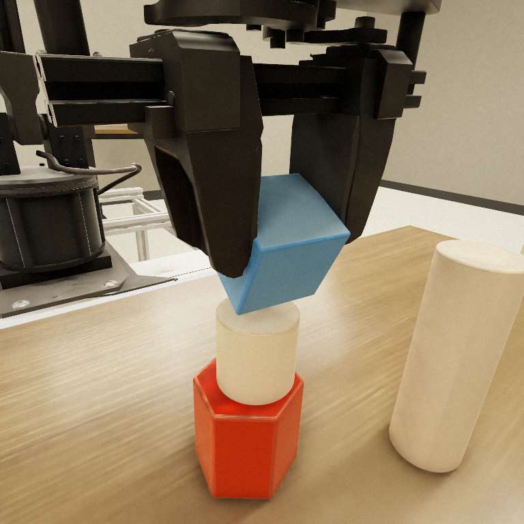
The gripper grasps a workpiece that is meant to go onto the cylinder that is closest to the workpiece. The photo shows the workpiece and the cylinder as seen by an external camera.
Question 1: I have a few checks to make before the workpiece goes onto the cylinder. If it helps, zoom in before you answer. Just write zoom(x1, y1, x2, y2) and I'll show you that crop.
zoom(150, 90, 410, 350)
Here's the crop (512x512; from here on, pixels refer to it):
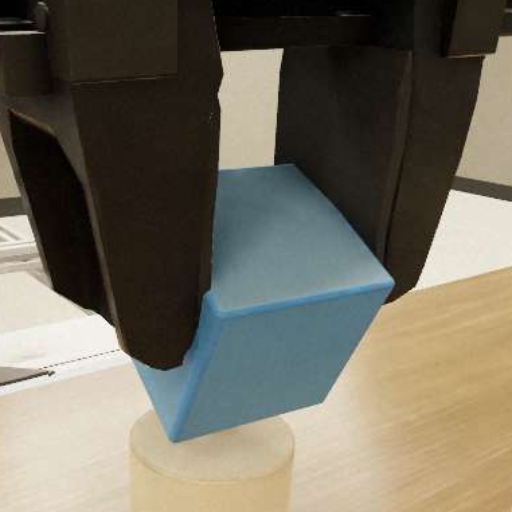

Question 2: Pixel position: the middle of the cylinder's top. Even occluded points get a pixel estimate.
[212, 433]

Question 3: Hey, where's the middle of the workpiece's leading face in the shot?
[215, 358]

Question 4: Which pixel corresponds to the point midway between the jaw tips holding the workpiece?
[244, 317]

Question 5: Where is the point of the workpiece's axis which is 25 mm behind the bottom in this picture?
[257, 247]

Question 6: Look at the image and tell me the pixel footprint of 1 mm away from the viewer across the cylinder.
2.9

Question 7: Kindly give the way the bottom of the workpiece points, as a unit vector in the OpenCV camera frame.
[-0.24, 0.65, 0.72]

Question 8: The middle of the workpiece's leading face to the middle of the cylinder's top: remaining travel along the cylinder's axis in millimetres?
14 mm

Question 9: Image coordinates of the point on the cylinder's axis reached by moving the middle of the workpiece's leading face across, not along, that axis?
[214, 359]

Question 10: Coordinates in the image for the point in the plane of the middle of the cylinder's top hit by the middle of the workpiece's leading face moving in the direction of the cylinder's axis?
[213, 431]

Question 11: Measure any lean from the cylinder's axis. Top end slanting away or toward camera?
toward

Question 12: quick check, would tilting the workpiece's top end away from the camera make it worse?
no

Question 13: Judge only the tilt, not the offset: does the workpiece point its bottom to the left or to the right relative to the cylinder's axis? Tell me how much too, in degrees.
Left, 13°

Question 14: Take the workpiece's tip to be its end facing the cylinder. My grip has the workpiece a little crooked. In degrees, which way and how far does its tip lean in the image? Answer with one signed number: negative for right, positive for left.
13°

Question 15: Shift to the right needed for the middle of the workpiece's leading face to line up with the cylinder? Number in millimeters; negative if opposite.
0

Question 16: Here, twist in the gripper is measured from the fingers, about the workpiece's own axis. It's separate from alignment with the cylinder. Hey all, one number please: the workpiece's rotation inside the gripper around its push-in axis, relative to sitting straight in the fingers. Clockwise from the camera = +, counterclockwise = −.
7°

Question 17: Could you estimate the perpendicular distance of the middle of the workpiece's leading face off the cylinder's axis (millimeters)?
1 mm
